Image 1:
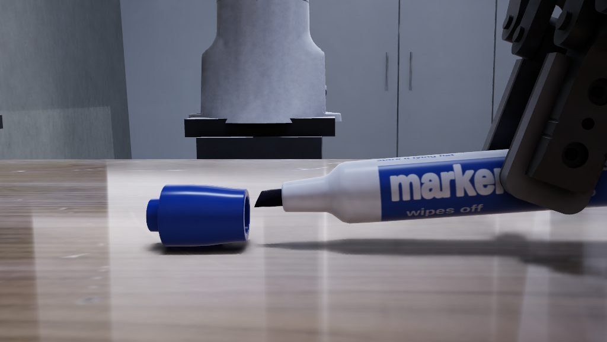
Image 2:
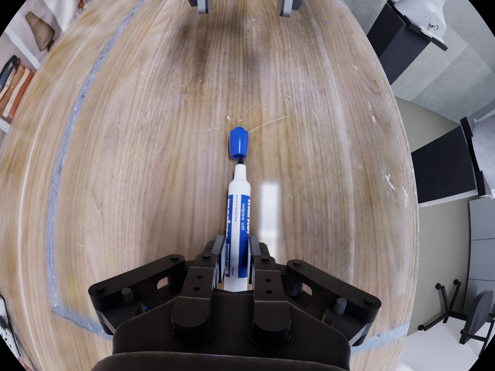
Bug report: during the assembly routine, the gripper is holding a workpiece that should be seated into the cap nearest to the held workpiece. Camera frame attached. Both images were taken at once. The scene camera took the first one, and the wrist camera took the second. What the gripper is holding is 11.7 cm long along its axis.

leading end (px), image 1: (254, 202)
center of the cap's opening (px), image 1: (247, 215)
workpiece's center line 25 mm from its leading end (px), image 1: (339, 196)
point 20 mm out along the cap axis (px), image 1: (315, 215)
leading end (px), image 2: (240, 157)
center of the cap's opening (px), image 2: (238, 156)
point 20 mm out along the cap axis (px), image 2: (237, 177)
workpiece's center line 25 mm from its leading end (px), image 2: (239, 184)
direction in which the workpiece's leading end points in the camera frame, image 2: [0.03, -0.96, 0.29]
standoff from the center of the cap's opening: 1.9 mm
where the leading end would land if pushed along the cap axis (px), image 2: (240, 155)
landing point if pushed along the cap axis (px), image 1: (247, 202)
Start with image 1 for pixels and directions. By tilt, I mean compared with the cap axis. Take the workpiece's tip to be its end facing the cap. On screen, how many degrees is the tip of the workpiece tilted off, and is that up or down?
4°, down
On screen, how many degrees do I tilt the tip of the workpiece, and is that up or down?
4°, up
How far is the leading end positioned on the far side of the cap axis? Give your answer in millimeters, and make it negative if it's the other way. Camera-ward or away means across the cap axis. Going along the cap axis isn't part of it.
1.1
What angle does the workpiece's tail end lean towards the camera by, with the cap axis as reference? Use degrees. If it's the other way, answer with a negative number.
2
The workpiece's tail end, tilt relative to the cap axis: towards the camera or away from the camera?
towards
